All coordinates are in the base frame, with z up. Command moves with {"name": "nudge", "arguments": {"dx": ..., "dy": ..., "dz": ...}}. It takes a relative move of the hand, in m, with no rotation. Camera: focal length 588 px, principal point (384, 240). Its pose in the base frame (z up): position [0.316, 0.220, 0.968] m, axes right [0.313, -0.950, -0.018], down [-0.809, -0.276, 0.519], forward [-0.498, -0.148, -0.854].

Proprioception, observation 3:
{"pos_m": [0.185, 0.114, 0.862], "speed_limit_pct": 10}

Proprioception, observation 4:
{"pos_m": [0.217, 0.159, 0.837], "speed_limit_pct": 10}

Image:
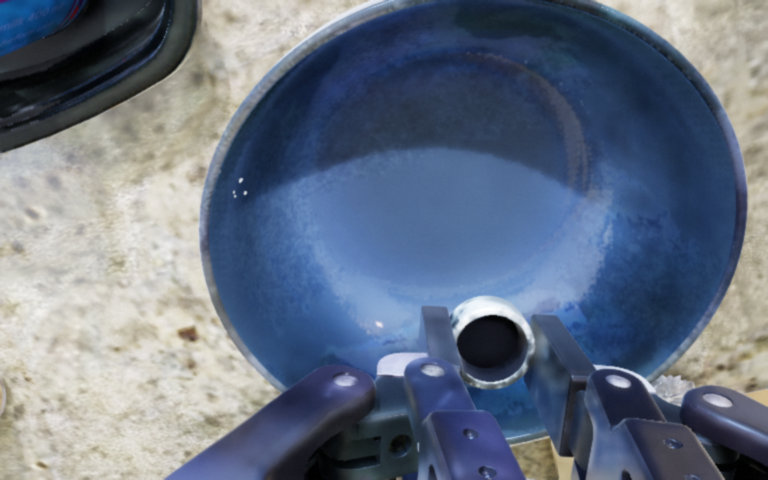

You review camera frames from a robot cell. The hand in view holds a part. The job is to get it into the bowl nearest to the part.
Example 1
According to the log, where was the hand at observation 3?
[0.185, 0.114, 0.862]
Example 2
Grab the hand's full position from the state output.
[0.217, 0.159, 0.837]
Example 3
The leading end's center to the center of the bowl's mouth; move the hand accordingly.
{"name": "nudge", "arguments": {"dx": 0.000, "dy": 0.002, "dz": -0.031}}
